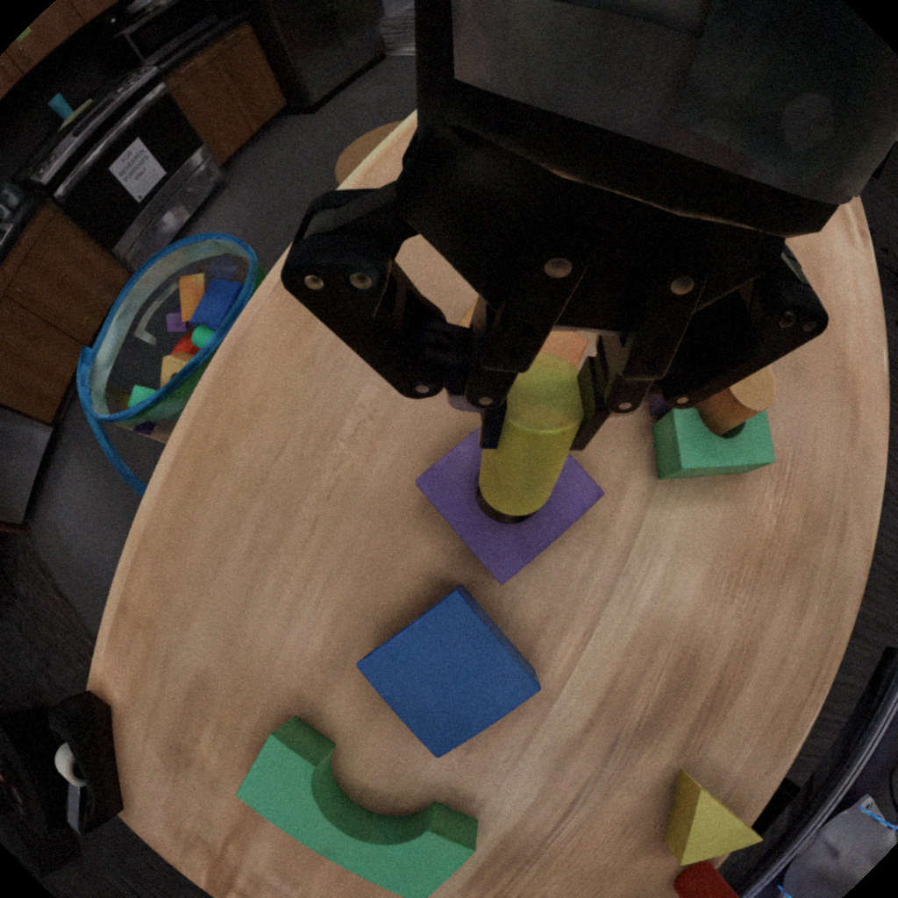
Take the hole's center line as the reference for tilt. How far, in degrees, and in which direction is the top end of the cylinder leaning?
5° to the right
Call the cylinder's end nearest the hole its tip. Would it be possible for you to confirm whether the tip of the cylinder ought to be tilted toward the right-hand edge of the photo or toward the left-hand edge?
It ought to be tilted toward the right-hand edge.
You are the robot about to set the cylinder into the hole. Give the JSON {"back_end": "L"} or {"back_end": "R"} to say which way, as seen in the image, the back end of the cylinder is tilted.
{"back_end": "R"}
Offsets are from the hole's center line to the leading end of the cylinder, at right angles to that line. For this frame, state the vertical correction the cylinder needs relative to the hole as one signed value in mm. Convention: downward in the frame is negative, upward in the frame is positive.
-1.4 mm
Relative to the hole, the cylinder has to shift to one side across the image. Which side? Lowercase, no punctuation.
left
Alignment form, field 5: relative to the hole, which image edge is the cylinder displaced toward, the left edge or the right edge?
Right edge
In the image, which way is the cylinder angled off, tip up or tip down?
Tip down
